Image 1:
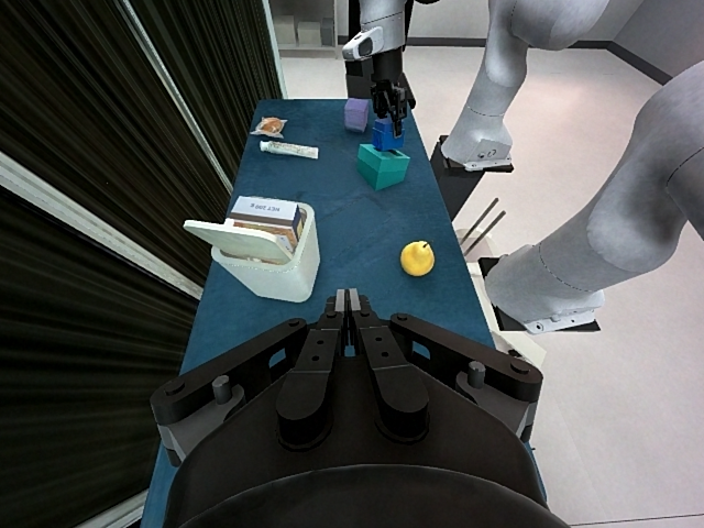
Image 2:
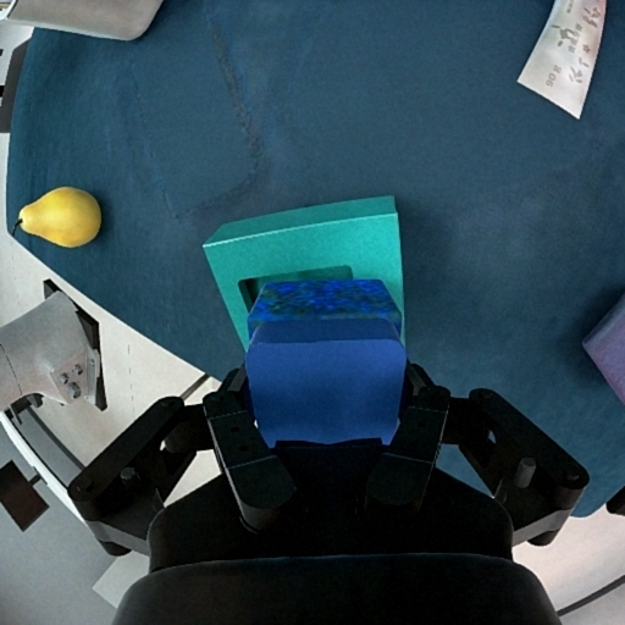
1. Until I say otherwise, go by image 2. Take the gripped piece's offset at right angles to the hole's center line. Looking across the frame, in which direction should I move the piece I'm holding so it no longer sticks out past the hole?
To the left.
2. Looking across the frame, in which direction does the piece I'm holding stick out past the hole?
To the right.
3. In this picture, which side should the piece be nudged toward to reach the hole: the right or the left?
It should be nudged toward the left.
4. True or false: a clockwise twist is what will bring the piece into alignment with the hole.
False
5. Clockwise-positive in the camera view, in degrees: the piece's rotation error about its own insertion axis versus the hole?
9°
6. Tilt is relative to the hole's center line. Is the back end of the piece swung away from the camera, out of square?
No
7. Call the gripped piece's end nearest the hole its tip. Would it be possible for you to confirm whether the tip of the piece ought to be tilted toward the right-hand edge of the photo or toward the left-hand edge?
It ought to be tilted toward the right-hand edge.
